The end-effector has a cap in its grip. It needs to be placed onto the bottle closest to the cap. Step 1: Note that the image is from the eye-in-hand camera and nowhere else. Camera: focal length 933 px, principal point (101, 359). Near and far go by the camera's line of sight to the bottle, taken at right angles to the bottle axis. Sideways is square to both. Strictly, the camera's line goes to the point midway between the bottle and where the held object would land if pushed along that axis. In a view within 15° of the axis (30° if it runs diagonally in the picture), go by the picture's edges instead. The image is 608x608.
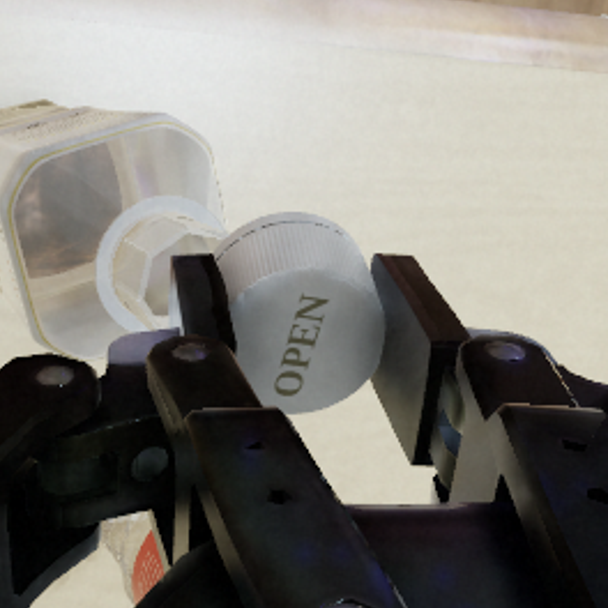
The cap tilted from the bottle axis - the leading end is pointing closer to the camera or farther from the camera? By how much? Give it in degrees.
Farther, 7°

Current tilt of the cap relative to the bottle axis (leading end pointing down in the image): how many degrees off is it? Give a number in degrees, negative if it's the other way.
-21

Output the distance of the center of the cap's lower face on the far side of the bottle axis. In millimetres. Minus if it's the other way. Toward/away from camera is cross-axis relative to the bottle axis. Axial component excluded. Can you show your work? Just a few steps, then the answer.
Leading end at (283, 287), bottle at (195, 286)
Gap along the axis ≈ 21.0 mm
Pushed straight on, it lands at (238, 266)
Its miss has a component of 28.3 px farther from the camera
Scale that way ≈ 4.33 px/mm
Offset = 28.3 / 4.33 = 6.5 mm
Answer: 6.5

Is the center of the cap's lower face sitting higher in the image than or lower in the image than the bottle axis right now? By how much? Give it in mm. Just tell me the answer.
Higher, 7.8 mm
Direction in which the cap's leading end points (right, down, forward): [0.02, -0.53, 0.84]
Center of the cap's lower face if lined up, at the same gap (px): (235, 309)
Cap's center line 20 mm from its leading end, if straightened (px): (335, 312)
